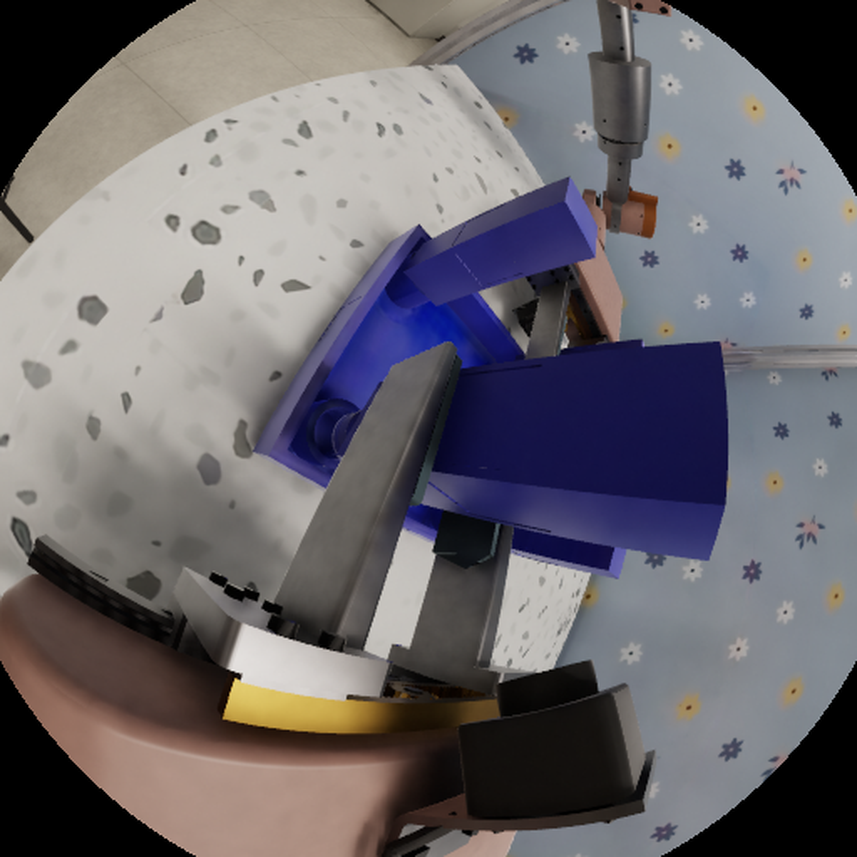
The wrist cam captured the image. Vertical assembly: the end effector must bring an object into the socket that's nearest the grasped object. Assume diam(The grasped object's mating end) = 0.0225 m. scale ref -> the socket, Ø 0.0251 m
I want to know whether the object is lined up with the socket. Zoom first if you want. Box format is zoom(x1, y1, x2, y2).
zoom(260, 270, 550, 560)
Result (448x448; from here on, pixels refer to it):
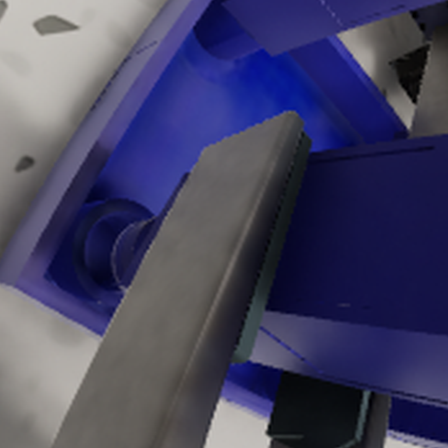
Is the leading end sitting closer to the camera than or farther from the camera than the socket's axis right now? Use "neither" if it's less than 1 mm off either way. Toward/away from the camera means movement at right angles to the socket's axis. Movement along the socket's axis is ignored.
Closer
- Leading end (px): (143, 259)
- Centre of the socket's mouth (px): (121, 252)
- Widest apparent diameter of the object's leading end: 77 px
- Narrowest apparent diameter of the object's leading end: 65 px
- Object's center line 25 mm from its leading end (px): (197, 263)
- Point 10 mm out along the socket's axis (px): (137, 253)
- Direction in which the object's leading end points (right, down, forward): [-0.67, -0.01, 0.74]
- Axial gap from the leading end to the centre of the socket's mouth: 18 mm
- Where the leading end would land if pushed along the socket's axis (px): (114, 258)
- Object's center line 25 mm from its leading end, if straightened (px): (197, 262)
